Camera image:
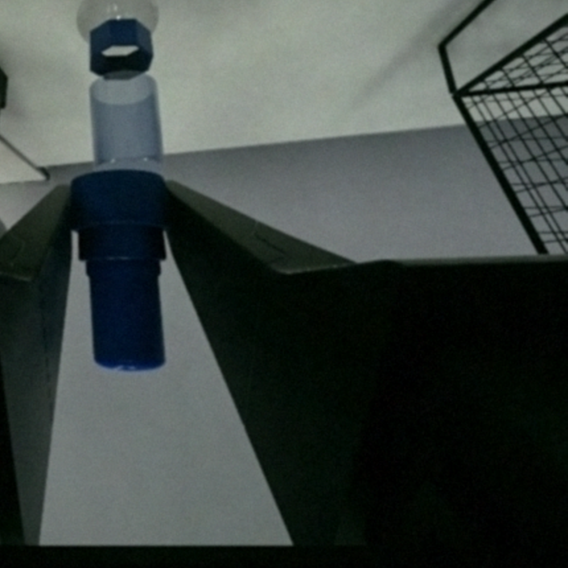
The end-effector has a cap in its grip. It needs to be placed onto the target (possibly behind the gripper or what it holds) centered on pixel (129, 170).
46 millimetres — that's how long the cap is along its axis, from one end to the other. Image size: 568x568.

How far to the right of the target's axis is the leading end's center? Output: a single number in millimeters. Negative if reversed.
-4.0
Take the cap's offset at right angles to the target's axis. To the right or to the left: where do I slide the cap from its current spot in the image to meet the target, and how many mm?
To the right, 4.0 mm
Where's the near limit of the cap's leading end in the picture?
[114, 168]
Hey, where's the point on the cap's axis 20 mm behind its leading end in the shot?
[121, 253]
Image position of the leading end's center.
[116, 182]
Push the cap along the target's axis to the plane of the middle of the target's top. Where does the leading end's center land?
[115, 173]
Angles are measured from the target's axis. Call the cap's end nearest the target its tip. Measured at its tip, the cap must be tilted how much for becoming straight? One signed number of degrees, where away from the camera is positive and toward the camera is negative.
+2°
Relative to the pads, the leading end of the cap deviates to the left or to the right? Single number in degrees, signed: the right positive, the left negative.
1
